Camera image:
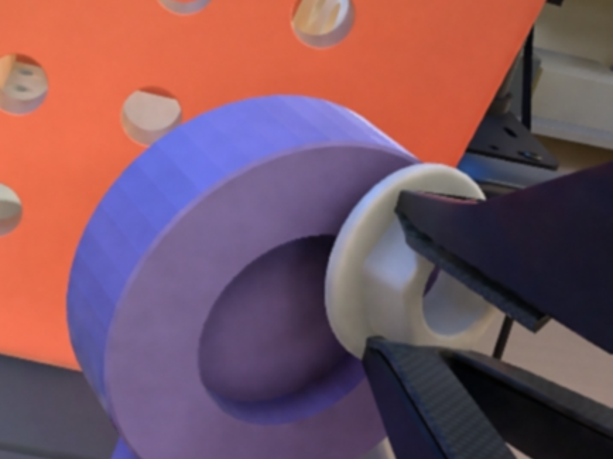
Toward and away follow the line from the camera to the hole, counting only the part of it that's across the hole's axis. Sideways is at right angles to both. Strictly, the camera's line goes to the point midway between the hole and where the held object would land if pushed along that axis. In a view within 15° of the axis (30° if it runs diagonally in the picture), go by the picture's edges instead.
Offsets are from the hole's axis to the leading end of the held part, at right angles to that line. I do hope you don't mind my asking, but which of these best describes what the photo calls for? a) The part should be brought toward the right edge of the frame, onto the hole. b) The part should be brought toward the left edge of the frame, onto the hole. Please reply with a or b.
b
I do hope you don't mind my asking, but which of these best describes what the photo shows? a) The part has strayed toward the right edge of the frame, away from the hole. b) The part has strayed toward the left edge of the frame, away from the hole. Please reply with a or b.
a
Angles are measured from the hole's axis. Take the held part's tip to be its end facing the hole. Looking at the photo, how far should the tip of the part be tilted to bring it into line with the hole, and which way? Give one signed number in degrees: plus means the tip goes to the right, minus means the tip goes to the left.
12.4°
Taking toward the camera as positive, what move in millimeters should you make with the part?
-1.2 mm
